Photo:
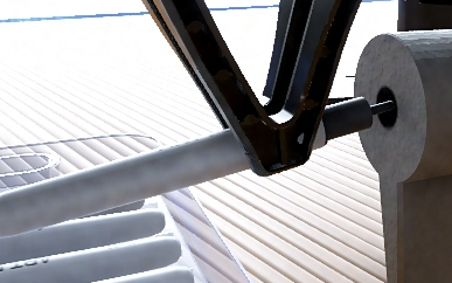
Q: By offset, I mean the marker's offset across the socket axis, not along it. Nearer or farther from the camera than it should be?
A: nearer
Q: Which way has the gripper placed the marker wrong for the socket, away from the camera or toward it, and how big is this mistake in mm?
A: Toward the camera, 5.7 mm.
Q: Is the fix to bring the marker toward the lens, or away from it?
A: Away from the lens, 5.7 mm.
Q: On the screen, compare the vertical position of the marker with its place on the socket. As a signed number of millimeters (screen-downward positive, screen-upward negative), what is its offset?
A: -0.7 mm
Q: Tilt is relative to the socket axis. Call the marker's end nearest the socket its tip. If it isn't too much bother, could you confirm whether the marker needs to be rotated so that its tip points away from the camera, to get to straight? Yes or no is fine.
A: Yes
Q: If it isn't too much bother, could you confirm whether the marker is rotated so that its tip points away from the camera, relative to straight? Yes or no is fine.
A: No
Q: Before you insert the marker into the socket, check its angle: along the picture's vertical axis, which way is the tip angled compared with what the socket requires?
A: Up
